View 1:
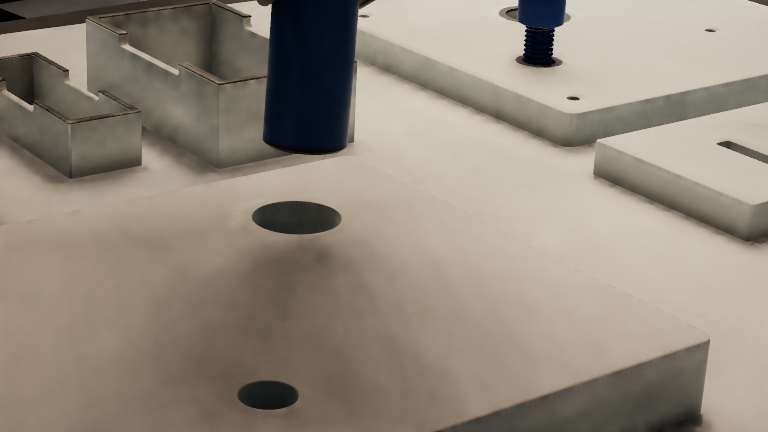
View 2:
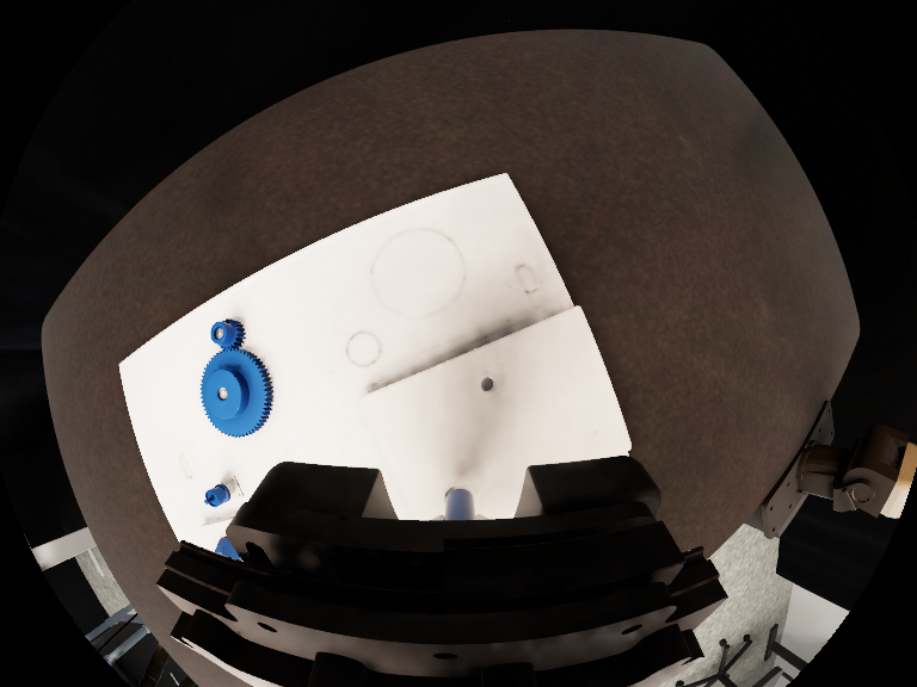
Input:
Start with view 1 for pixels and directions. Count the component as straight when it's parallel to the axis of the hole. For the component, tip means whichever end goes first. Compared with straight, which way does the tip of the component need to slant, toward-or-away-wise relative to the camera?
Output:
Away from the camera
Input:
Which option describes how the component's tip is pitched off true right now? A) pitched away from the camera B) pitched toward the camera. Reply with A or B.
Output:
B
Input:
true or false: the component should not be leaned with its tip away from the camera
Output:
false
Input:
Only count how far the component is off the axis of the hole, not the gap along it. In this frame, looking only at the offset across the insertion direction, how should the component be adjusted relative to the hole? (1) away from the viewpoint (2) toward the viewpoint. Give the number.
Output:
1
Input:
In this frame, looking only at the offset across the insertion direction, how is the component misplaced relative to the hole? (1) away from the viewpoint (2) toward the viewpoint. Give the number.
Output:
2
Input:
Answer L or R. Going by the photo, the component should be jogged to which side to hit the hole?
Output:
L
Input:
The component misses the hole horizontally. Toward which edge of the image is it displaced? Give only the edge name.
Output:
right
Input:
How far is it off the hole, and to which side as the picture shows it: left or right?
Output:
1.1 mm to the right
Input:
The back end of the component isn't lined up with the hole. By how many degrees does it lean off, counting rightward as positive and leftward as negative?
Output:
+3°
